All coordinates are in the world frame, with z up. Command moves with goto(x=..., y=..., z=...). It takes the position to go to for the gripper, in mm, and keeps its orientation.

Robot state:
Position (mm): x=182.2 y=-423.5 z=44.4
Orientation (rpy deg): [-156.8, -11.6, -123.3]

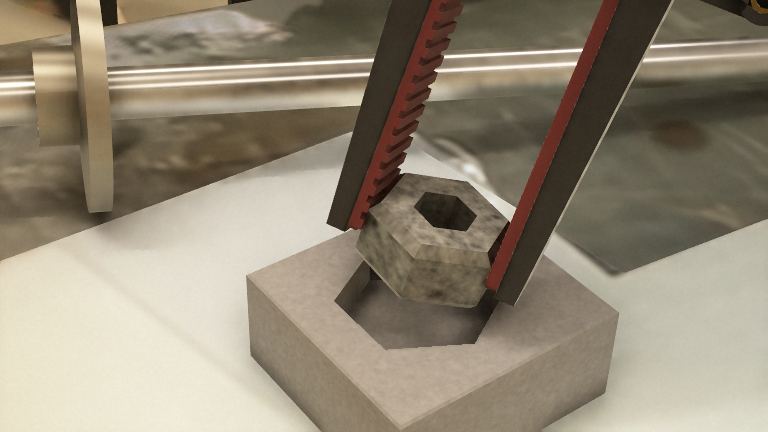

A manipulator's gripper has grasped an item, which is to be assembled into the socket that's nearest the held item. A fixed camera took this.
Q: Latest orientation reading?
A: [-156.8, -11.6, -123.3]
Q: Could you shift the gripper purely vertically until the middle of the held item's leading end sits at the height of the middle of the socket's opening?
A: goto(x=182.2, y=-423.5, z=36.5)
